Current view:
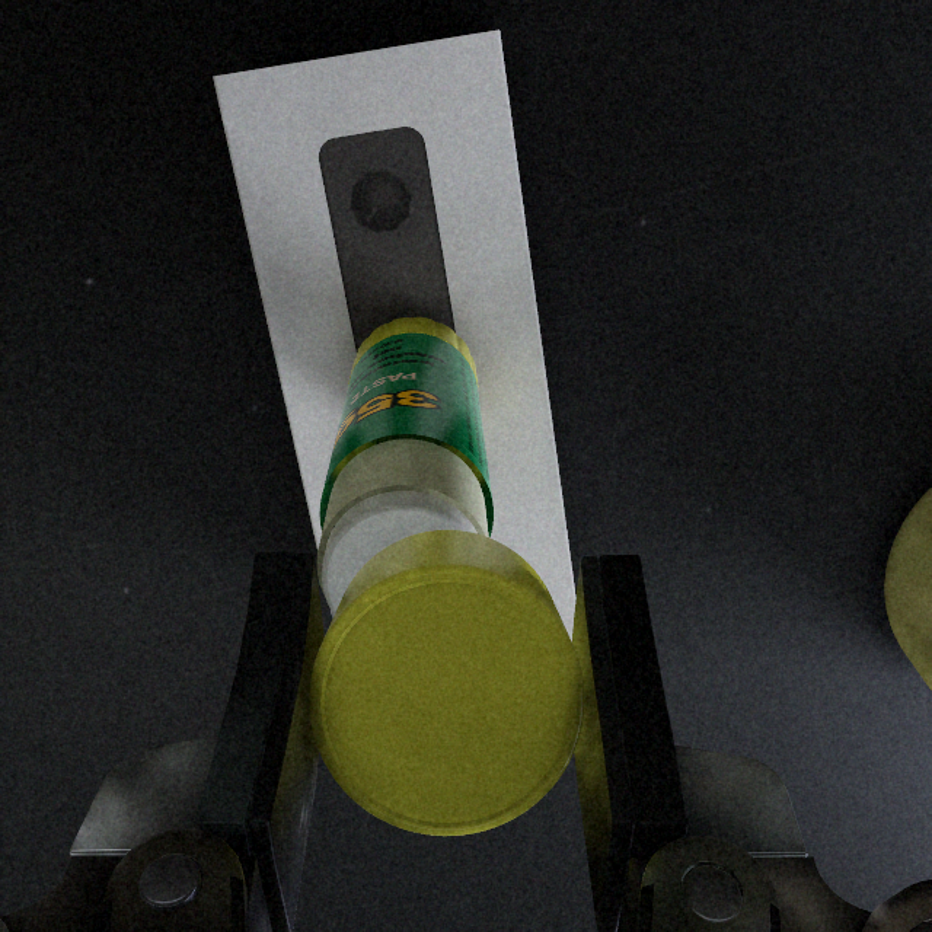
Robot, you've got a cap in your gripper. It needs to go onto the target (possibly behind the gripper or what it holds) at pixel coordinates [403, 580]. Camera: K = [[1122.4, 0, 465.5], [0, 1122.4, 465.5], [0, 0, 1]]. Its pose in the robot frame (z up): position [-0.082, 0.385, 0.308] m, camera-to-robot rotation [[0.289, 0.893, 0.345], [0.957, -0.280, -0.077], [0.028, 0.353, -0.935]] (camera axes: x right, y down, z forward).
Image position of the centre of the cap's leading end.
[447, 642]
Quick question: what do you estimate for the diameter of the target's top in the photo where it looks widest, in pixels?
166
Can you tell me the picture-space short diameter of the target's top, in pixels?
148
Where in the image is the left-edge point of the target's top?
[320, 579]
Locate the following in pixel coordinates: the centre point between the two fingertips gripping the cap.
[448, 605]
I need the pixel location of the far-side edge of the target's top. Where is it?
[402, 653]
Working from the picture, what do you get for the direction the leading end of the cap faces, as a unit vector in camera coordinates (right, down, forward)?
[-0.02, -0.07, 1.00]
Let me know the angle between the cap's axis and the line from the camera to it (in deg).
13
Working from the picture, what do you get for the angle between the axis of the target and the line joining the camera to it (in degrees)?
27
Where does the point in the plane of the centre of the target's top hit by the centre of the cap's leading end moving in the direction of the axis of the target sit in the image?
[445, 573]
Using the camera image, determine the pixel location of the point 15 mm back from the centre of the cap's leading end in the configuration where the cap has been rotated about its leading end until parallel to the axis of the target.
[448, 704]
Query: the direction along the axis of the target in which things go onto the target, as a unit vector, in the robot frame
[0.00, 0.00, -1.00]
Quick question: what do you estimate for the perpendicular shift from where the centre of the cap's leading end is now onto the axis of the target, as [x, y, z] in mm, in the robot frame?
[-0.8, -6.4, 0.0]
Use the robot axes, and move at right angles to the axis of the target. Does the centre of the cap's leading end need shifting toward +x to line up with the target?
no
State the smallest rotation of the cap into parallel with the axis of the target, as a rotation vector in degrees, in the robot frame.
[4, 16, 0]
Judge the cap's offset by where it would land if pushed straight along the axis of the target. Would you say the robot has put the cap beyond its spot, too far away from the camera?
No
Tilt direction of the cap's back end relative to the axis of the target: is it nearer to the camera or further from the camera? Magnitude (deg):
17 degrees nearer
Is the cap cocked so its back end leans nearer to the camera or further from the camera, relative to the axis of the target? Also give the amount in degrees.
17 degrees nearer
